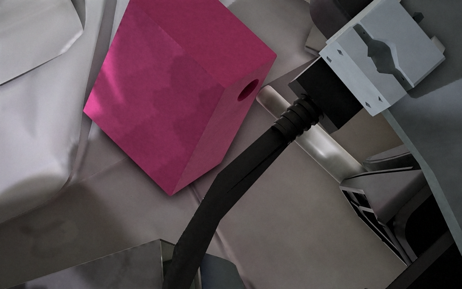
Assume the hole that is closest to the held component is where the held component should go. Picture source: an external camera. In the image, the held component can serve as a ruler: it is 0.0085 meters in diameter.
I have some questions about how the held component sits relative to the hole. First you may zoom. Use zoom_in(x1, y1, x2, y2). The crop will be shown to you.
zoom_in(200, 60, 330, 190)
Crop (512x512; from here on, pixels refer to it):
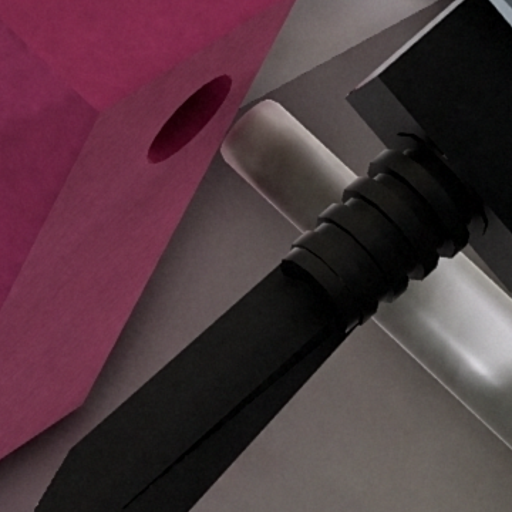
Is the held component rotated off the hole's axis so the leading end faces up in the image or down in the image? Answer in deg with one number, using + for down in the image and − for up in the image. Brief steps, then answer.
Leading end at (244, 125)
20 mm back along its center line: (423, 291)
If it were straight, that would be at (423, 293)
The difference has a component of 2.1 px up in the image
At about 12.72 px/mm, that's 2.1 / 12.72 = 0.2 mm
Its back end leans asin(0.2 / 20) = 1° that way, so its leading end points down in the image
=> 1
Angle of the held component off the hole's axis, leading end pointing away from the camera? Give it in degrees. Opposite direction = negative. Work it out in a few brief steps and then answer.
If it were straight, the held component would be seen about 75° from end-on
It's seen about 74° from end-on
Its back end leans 75 - 74 = 1° toward the camera, so its leading end points away from the camera
=> 1
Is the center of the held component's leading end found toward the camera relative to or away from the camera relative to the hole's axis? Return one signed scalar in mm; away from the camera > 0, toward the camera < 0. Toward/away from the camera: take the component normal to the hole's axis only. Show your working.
Leading end at (244, 125), hole at (189, 119)
Gap along the axis ≈ 2.5 mm
Pushed straight in, it lands at (222, 104)
Its miss has a component of 14.2 px away from the camera
Scale that way ≈ 3.37 px/mm
Offset = 14.2 / 3.37 = 4.2 mm
=> 4.2
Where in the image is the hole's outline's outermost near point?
(177, 108)
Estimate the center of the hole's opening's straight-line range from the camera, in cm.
55.6 cm
